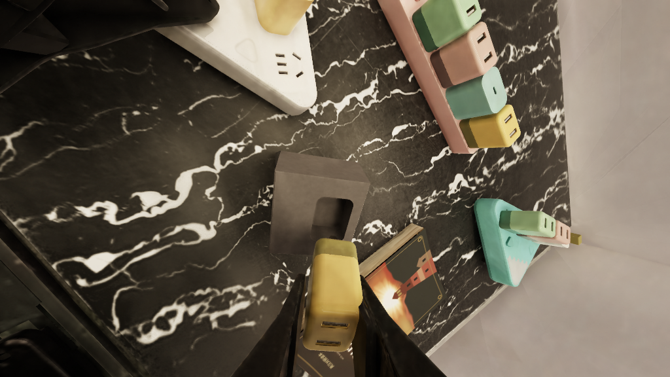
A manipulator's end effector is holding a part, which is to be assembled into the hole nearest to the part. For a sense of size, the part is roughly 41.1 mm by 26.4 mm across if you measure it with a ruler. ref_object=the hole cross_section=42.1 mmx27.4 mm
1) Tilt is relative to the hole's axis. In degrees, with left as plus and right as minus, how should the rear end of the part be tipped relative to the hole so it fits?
-6°
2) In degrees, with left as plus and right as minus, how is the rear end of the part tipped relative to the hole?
+6°
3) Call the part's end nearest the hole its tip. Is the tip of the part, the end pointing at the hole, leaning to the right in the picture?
Yes
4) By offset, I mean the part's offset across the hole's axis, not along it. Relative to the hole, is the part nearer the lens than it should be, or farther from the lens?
Farther
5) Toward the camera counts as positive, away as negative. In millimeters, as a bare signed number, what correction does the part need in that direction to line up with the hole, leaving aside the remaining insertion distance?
13
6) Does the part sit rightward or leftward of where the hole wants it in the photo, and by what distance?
Leftward, 2 mm
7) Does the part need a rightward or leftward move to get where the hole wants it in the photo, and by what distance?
Rightward, 2 mm
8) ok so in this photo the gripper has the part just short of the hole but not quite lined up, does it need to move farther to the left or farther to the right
farther to the right
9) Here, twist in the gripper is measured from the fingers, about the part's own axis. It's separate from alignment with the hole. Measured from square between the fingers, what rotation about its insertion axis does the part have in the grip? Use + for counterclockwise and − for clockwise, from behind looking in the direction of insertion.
-6°
